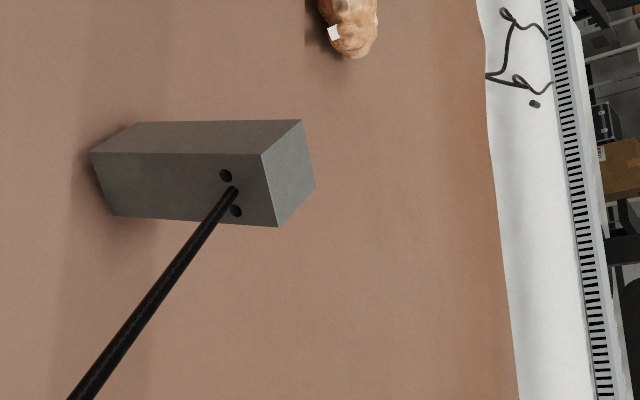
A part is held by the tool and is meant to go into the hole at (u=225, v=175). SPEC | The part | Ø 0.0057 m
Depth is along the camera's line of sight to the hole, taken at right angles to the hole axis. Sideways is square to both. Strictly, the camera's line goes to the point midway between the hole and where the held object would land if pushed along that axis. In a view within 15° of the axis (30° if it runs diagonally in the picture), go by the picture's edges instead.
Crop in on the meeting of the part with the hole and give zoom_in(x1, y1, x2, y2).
zoom_in(160, 140, 260, 240)
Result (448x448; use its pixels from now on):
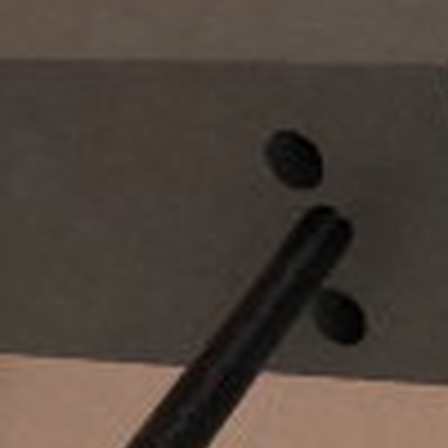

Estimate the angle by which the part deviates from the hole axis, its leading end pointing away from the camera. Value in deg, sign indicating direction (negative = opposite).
16

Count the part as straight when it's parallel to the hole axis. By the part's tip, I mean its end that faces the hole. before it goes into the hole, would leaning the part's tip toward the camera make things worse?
no
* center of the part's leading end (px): [325, 231]
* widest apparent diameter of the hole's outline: 69 px
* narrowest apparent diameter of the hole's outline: 49 px
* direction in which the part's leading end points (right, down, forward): [0.16, -0.40, 0.90]
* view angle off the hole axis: 44°
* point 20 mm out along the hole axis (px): [185, 252]
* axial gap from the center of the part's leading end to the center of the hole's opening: 4.9 mm
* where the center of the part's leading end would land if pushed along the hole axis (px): [350, 208]
